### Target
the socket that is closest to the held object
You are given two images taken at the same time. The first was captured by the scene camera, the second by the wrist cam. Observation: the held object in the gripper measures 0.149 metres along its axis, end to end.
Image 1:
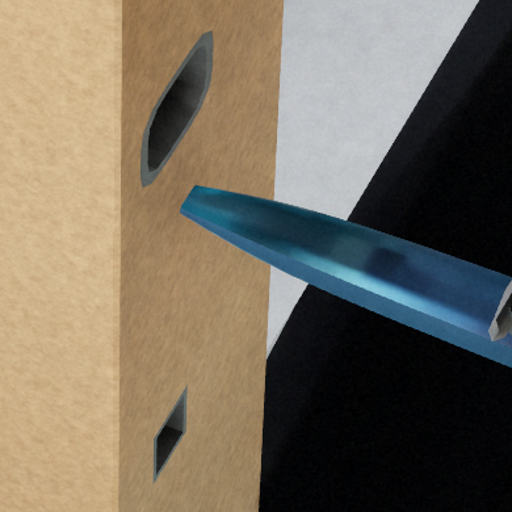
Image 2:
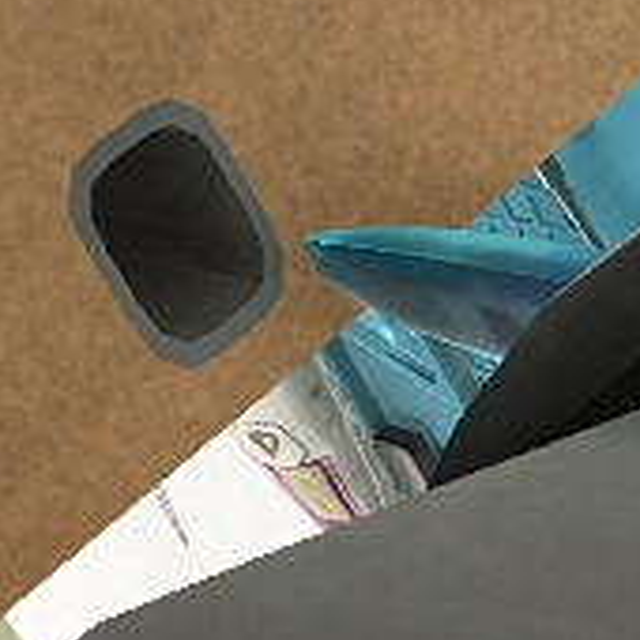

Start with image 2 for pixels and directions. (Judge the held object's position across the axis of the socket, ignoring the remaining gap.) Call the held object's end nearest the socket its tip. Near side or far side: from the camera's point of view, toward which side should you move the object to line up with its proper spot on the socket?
Near side
